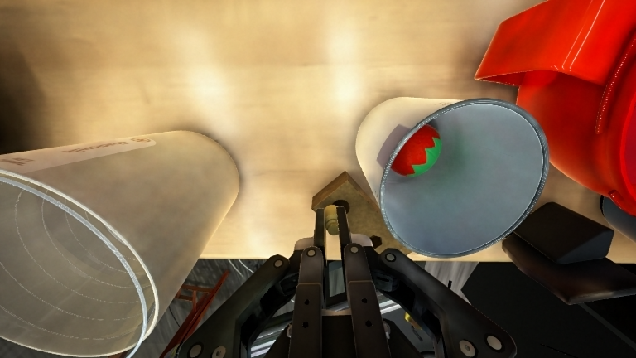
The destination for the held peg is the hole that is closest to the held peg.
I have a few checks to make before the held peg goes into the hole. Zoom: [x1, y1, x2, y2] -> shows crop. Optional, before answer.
[260, 170, 360, 270]
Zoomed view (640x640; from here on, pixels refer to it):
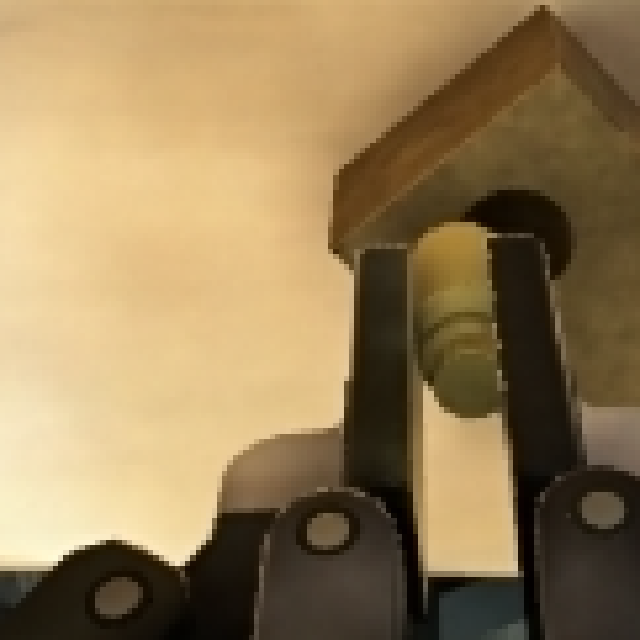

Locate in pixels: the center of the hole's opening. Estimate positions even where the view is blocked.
(515, 242)

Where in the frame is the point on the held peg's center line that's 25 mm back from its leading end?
(467, 382)

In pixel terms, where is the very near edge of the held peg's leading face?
(454, 220)

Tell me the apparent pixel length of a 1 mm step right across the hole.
7.8

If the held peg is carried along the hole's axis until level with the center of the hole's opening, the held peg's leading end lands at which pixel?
(458, 236)

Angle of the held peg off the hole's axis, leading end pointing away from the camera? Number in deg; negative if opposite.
1.9

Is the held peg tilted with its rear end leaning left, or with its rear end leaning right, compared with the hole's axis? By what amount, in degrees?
left, 0.3°

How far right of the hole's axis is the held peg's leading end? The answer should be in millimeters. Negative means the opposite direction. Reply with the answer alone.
-7

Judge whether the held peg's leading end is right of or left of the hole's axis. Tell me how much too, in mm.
left, 7 mm

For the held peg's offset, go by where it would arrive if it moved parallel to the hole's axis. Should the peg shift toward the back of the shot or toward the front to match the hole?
Toward the back

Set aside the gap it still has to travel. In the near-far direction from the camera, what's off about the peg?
It's too near the camera.

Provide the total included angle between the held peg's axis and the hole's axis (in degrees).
1.9°
